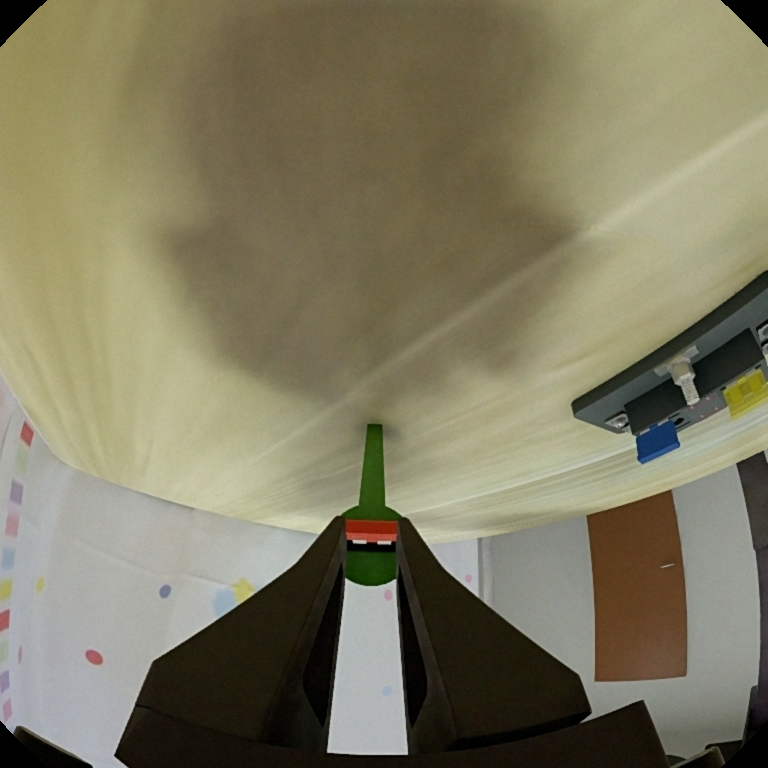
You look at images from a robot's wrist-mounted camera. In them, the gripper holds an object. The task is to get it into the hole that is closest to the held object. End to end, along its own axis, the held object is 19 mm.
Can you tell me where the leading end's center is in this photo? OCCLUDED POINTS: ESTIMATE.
x=371, y=543
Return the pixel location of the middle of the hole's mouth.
x=370, y=544
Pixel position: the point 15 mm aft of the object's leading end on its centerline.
x=371, y=531
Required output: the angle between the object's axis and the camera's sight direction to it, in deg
16°
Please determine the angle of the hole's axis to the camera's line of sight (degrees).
6°
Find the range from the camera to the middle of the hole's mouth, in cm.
13.7 cm
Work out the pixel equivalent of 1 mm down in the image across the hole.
2.6
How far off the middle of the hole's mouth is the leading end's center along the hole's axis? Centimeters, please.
Can't tell exactly from nearly end-on: probably 0 to 1.4 cm. A look from the side would help.
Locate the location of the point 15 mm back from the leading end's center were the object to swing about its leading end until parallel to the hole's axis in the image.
x=372, y=538
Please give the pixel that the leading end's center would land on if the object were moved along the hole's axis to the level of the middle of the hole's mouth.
x=371, y=544
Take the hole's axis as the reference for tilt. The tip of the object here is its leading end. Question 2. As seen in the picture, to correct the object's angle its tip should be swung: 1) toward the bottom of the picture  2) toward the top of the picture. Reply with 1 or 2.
2
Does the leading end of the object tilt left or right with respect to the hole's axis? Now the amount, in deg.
right, 1°
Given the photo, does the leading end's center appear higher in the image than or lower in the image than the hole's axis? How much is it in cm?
0.0 cm
